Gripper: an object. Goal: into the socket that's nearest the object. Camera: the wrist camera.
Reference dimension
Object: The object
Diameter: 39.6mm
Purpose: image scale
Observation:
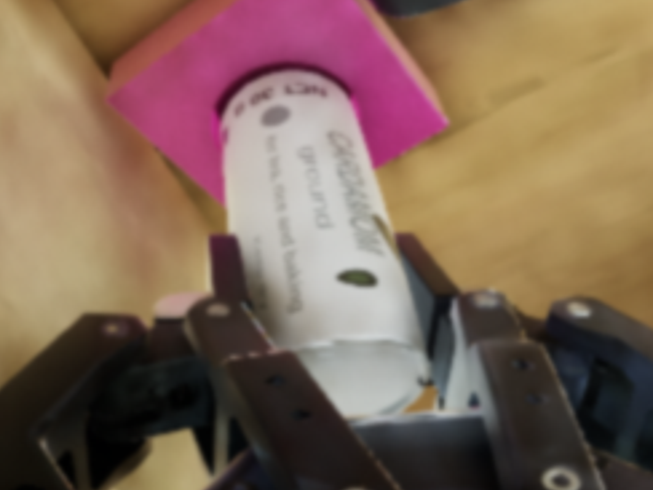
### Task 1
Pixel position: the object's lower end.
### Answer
[287, 125]
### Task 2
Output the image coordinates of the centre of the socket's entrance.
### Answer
[285, 125]
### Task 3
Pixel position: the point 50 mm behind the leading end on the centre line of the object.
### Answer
[312, 252]
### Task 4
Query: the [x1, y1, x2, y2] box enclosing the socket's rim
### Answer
[211, 61, 359, 181]
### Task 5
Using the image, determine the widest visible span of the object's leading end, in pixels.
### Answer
133 px
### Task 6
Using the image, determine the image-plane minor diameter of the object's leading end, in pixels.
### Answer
104 px
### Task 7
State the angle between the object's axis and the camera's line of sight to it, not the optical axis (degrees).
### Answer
39°
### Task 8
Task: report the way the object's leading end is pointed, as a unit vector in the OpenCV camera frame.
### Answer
[-0.03, -0.65, 0.76]
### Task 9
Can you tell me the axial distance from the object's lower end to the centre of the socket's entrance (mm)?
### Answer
2.9 mm
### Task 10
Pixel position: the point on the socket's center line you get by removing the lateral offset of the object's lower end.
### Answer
[286, 131]
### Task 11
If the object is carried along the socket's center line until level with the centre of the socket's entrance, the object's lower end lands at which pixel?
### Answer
[287, 119]
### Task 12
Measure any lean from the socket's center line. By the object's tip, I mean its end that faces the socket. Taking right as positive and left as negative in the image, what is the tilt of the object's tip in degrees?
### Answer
-3°
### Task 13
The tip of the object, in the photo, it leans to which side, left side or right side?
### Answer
left
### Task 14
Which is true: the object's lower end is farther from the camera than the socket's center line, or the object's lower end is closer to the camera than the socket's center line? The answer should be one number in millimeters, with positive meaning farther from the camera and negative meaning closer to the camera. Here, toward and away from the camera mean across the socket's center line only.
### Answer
-2.2
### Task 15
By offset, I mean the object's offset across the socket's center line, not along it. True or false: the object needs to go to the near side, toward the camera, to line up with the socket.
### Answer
False
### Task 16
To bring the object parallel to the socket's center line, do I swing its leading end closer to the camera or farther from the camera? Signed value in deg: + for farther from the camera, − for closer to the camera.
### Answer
2
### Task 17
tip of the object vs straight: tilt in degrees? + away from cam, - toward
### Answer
-2°
